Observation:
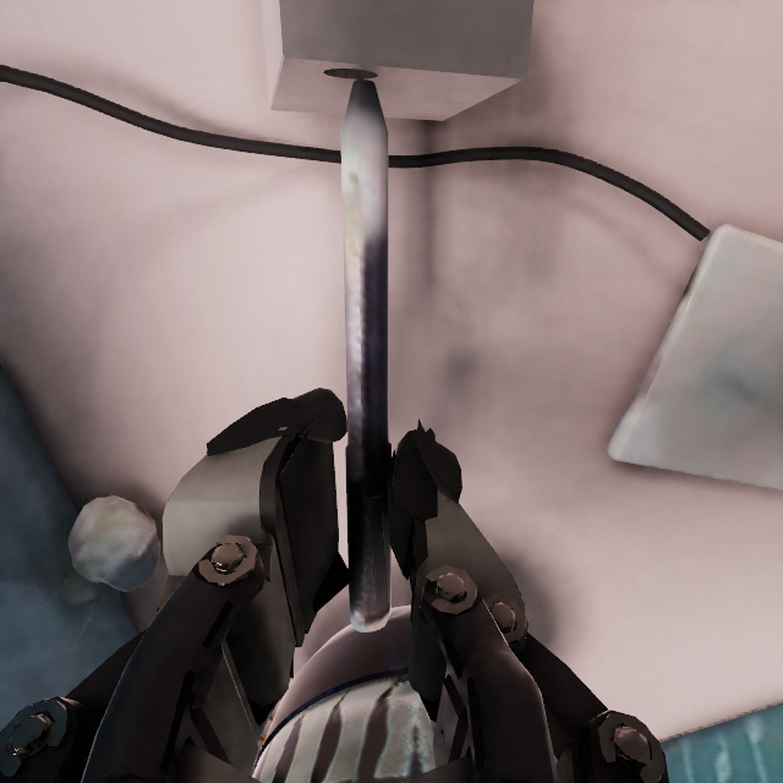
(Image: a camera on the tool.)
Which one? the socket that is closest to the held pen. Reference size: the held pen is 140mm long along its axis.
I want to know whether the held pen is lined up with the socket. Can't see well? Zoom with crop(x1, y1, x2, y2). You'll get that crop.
crop(270, 10, 480, 220)
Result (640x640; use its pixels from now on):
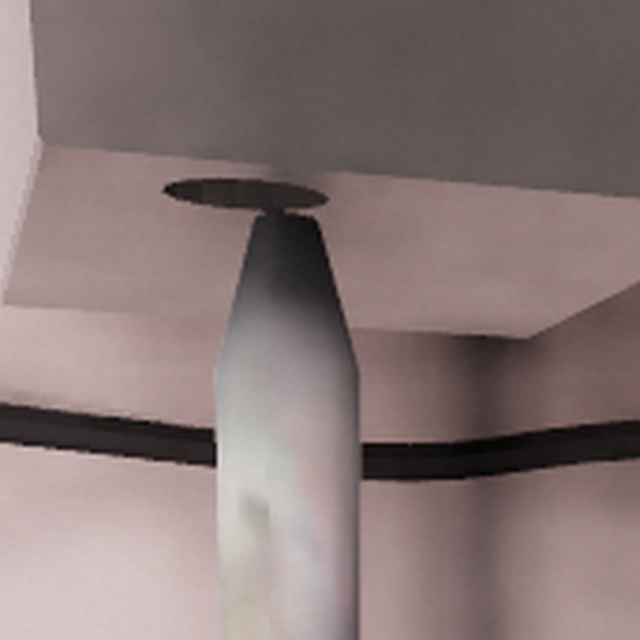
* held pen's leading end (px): (286,219)
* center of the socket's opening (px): (246,195)
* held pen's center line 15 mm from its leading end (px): (290,444)
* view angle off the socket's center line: 76°
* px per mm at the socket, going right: 14.2
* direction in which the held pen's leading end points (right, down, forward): [0.00, -0.97, -0.23]
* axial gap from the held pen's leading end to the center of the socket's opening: 1.0 mm
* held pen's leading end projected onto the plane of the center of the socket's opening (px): (286,203)

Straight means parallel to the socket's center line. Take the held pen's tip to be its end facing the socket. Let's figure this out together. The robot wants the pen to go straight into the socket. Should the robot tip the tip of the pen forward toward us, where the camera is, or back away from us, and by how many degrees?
Forward toward us, 6 degrees.

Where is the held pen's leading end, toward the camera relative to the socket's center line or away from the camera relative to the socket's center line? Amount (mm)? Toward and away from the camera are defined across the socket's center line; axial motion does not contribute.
1.8 mm away
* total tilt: 6°
